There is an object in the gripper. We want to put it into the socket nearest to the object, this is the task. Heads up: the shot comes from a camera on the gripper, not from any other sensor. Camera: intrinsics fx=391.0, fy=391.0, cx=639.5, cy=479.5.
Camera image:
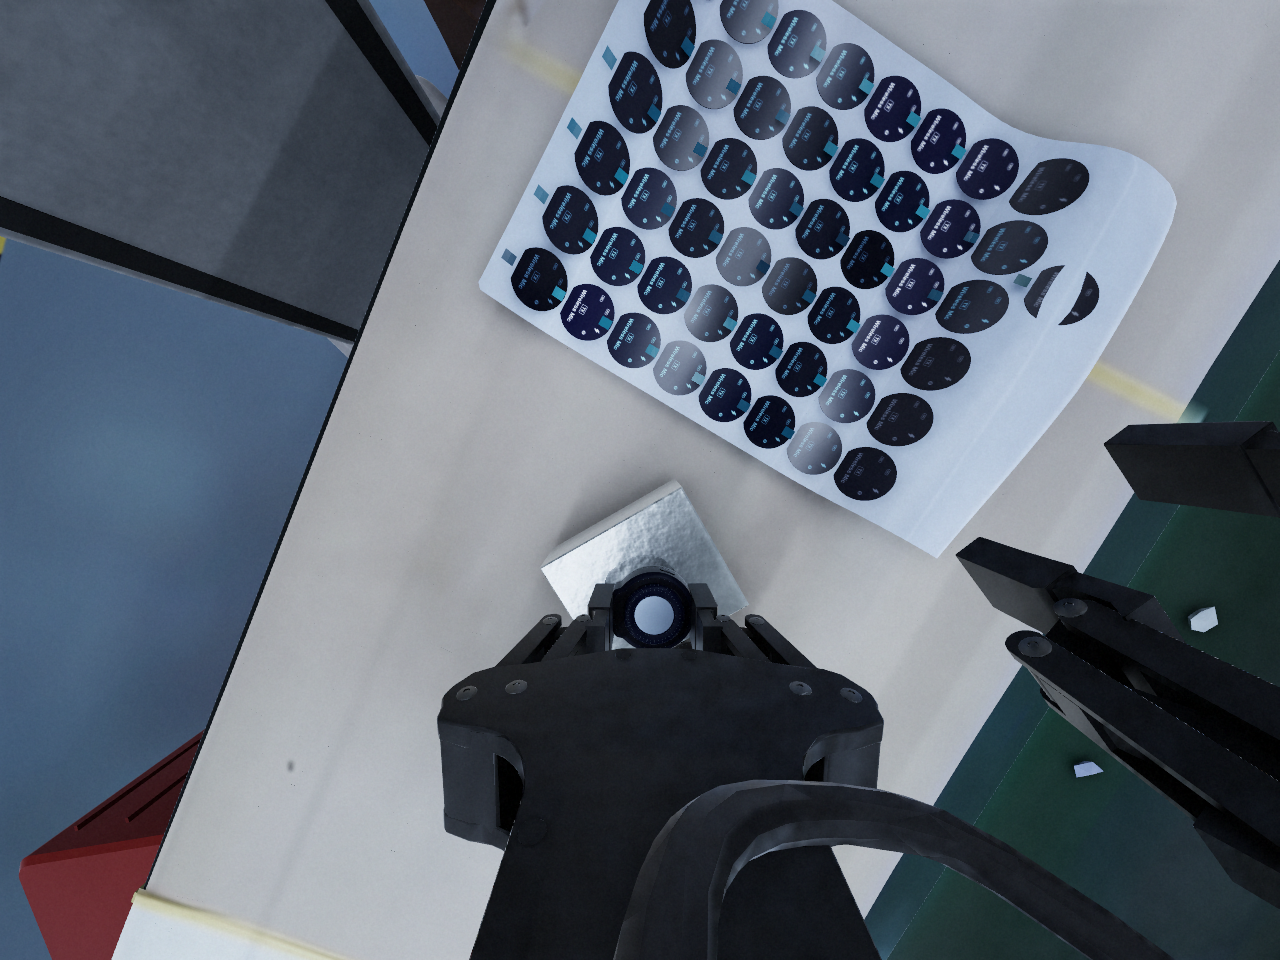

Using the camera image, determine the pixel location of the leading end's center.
(650, 602)
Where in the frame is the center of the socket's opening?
(642, 590)
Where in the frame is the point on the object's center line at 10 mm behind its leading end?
(651, 613)
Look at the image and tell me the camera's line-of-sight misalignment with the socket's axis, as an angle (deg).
23
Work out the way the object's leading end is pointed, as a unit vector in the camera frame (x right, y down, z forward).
[0.00, -0.06, 1.00]
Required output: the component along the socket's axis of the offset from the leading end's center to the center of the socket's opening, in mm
19
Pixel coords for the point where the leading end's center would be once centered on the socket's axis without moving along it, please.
(643, 611)
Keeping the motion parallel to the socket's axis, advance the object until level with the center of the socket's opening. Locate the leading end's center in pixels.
(648, 583)
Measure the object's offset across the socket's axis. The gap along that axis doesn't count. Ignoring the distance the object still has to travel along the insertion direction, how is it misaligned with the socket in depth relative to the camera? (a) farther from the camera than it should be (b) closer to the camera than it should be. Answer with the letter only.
b
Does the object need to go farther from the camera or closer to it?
Farther from the camera, by 3 mm.
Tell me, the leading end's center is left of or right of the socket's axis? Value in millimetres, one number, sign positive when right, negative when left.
+3
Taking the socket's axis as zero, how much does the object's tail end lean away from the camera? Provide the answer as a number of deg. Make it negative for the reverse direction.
-3
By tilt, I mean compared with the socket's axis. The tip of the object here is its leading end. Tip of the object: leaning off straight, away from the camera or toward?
Away
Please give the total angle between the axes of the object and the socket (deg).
4
